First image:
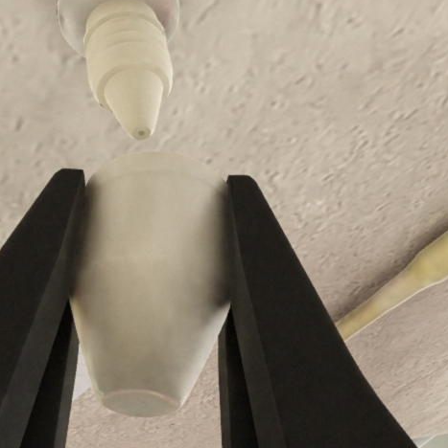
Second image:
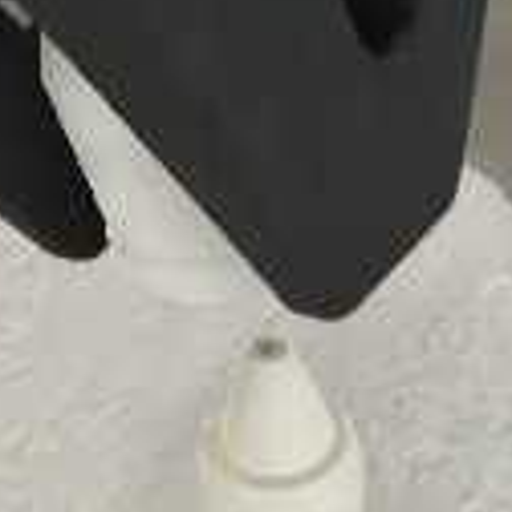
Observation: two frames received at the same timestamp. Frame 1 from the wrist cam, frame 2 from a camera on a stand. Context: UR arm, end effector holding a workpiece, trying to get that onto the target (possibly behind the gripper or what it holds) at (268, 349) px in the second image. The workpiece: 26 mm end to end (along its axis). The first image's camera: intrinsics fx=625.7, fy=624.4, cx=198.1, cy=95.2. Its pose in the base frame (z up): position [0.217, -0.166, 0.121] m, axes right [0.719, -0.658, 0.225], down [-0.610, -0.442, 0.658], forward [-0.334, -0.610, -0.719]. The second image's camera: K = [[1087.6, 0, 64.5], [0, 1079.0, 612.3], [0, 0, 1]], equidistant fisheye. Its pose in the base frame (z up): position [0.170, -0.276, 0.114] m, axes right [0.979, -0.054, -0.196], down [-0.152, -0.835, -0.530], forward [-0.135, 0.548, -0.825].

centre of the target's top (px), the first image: (141, 133)
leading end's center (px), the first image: (159, 200)
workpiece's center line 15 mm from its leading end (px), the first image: (149, 304)
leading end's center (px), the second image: (259, 218)
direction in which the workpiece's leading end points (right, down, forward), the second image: [0.38, 0.63, 0.68]
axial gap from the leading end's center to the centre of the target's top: 12.5 mm
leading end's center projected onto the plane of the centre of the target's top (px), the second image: (270, 352)
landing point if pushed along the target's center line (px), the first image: (143, 133)
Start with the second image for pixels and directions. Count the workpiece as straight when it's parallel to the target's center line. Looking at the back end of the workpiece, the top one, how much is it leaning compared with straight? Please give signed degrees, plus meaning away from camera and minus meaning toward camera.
+9°
